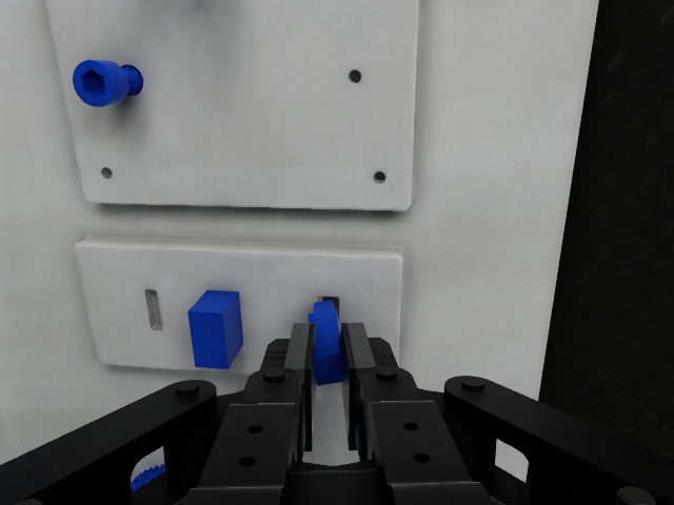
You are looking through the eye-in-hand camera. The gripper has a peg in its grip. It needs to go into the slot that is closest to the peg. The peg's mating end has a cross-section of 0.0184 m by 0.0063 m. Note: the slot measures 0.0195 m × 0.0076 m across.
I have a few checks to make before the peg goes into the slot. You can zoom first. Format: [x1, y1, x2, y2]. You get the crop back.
[260, 260, 390, 390]
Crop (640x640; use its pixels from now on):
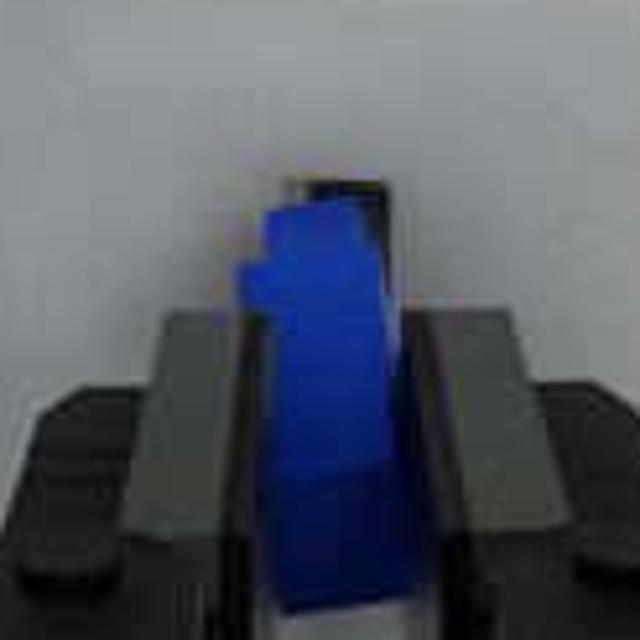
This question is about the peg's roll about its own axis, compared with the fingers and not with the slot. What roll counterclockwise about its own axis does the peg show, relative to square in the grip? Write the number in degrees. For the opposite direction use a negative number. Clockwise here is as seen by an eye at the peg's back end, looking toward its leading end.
10
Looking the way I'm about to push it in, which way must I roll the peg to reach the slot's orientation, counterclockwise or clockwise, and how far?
Clockwise, 9°.
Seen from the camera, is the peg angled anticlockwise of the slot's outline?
Yes
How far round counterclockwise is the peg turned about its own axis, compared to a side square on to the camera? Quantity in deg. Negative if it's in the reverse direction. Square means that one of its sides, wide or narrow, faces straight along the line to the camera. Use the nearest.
9
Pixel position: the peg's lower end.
[333, 318]
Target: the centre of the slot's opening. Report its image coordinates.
[337, 305]
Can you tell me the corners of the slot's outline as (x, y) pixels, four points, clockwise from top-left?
[280, 178], [389, 183], [393, 428], [288, 421]
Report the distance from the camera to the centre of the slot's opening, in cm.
17.8 cm
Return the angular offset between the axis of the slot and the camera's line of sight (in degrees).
30
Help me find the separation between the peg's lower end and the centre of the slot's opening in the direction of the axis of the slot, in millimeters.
2
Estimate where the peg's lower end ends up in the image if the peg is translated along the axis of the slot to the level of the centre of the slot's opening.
[339, 302]
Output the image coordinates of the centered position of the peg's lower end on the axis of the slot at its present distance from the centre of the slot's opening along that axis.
[332, 320]
